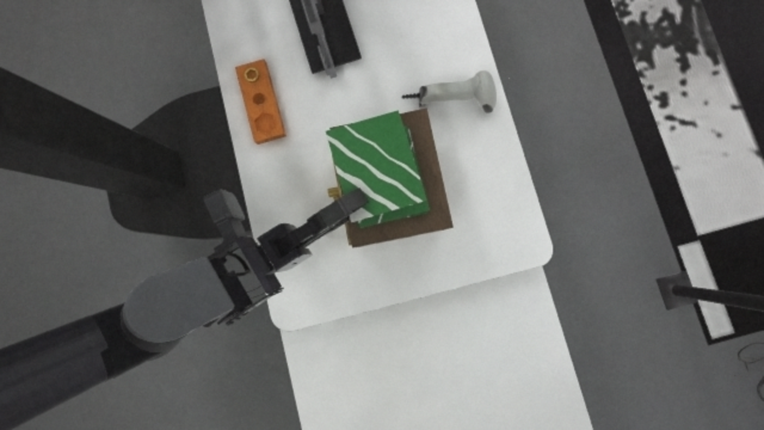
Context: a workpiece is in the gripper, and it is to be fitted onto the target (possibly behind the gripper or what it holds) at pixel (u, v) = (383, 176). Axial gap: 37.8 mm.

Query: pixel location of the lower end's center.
(375, 166)
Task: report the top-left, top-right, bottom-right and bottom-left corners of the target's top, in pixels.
(338, 142), (407, 125), (430, 210), (359, 228)
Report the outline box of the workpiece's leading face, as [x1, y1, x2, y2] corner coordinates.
[326, 111, 426, 222]
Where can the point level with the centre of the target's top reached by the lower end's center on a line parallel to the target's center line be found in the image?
(376, 171)
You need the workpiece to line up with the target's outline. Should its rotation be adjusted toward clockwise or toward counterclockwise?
It should be adjusted toward clockwise.
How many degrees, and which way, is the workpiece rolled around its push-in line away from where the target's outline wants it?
2° counterclockwise.
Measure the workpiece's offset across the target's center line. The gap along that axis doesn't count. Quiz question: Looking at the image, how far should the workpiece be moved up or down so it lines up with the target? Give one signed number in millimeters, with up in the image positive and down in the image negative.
-8 mm
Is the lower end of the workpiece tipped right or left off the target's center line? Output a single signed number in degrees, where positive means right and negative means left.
-1
